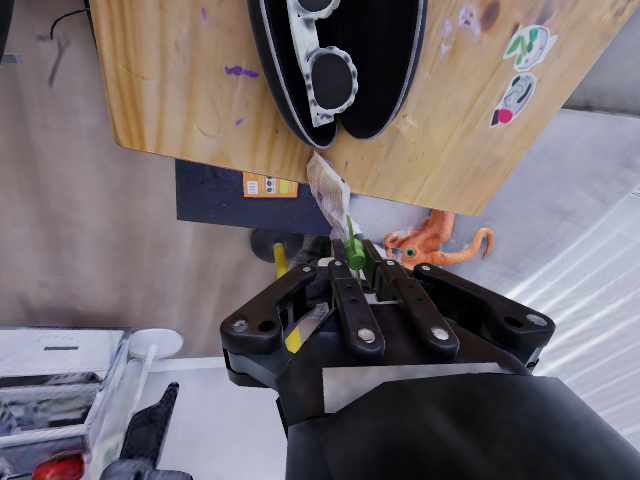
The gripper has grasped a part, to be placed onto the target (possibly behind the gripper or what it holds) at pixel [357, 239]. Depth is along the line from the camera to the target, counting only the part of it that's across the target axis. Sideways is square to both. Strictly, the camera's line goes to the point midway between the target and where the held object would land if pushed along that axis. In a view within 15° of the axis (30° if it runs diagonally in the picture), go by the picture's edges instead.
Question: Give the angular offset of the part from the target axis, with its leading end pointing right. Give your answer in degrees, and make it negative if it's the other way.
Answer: 2.0
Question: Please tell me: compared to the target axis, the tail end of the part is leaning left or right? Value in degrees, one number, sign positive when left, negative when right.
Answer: 2.0
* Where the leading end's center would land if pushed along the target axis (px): (346, 242)
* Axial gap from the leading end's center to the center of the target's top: 7.8 mm
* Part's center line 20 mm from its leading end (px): (357, 263)
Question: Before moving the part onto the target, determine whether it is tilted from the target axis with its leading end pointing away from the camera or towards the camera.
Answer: Away
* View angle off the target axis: 44.3°
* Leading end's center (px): (350, 248)
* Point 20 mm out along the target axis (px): (368, 255)
